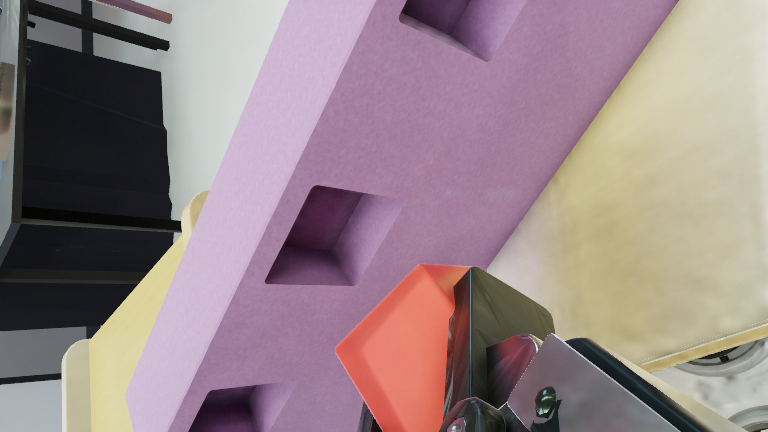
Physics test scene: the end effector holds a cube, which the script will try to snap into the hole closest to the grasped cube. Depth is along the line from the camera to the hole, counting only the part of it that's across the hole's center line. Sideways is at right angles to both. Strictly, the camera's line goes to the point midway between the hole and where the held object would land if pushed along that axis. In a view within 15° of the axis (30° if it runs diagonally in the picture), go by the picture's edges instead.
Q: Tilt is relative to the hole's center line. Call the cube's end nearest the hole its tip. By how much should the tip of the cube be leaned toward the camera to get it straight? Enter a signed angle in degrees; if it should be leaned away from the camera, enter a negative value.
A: -13°
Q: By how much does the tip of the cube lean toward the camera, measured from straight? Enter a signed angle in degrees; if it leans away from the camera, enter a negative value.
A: 13°
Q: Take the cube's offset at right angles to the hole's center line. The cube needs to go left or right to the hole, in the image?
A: Left
